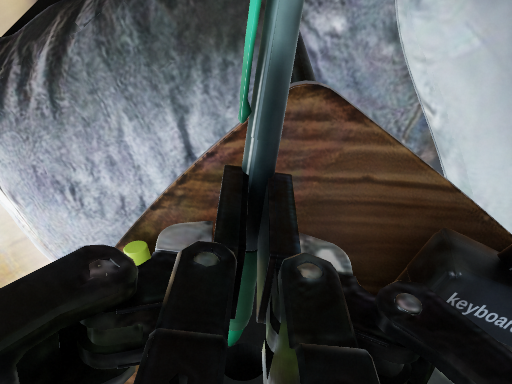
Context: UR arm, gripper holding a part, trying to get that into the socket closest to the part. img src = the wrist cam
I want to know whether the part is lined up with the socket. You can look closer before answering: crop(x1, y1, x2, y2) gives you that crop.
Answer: crop(170, 244, 310, 384)
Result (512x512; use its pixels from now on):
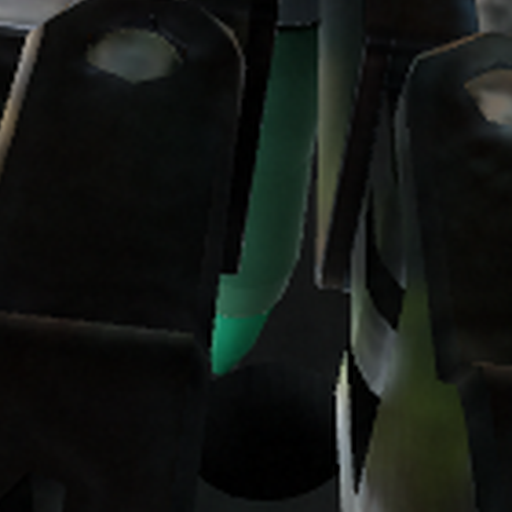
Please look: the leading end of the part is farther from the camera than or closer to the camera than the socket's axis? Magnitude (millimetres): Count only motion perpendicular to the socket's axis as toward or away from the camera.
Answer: 6 mm farther
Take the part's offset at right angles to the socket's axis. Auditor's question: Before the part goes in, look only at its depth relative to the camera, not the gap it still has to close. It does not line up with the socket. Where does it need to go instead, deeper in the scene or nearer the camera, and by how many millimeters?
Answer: Nearer the camera, 6 mm
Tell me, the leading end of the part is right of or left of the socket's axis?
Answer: Left
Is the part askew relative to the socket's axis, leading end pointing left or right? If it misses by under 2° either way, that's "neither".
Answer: Left
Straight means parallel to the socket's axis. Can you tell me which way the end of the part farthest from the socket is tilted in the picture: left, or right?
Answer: Right
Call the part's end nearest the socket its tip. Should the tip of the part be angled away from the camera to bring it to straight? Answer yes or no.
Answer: no
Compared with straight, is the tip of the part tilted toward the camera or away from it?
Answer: The tip is tilted 4.8° away from the camera.
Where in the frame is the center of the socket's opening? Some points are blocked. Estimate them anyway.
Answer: (268, 428)
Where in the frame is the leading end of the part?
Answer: (220, 367)
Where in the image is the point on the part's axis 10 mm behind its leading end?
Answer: (231, 295)
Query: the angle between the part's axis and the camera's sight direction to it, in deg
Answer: 40.6
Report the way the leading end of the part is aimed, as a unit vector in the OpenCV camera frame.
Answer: [-0.14, 0.85, 0.51]
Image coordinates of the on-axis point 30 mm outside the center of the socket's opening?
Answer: (260, 178)
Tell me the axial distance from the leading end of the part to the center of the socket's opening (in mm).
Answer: 2
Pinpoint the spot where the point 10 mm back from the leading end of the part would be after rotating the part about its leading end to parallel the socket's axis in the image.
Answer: (216, 288)
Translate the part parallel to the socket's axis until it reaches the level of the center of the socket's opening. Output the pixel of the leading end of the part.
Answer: (221, 385)
